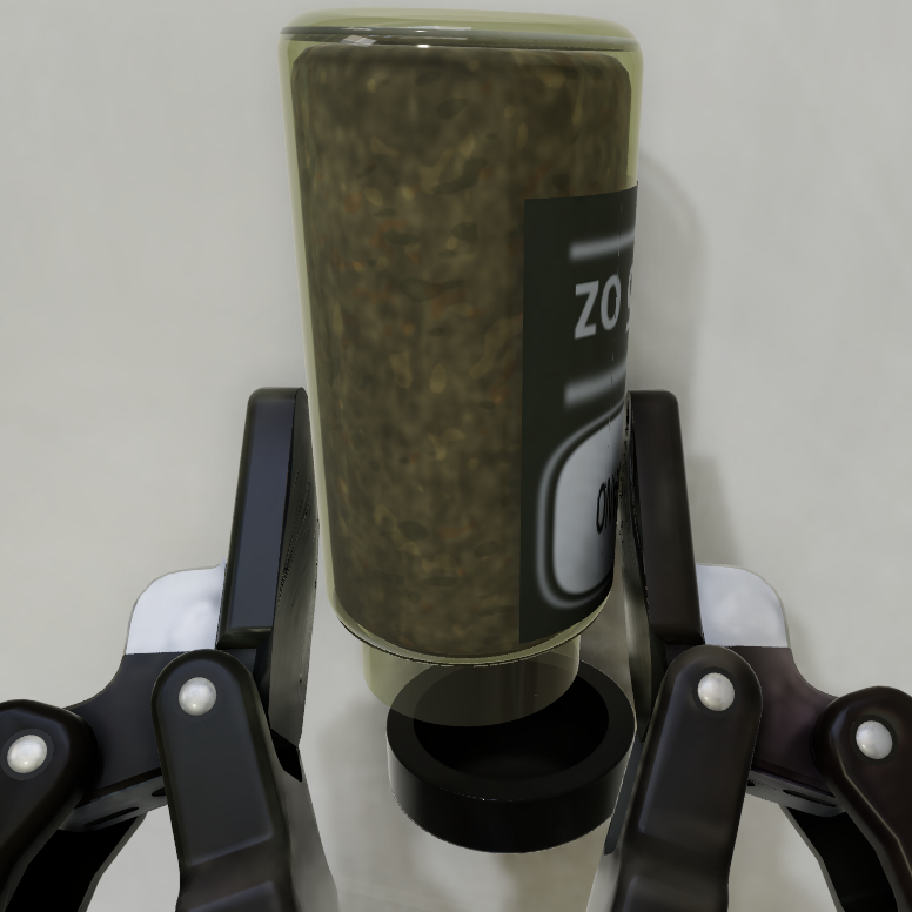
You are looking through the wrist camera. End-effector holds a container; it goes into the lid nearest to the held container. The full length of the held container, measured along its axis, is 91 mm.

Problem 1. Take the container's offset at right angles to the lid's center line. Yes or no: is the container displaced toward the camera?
Yes
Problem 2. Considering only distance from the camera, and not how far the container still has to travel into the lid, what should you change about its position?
Move it farther from the camera
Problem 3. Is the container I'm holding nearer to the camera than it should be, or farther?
It's nearer than it should be.
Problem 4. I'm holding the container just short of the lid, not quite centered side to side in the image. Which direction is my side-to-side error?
Leftward.
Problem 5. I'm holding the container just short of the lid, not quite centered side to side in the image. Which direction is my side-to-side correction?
Rightward.
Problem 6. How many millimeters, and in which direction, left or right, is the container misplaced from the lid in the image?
7 mm, left
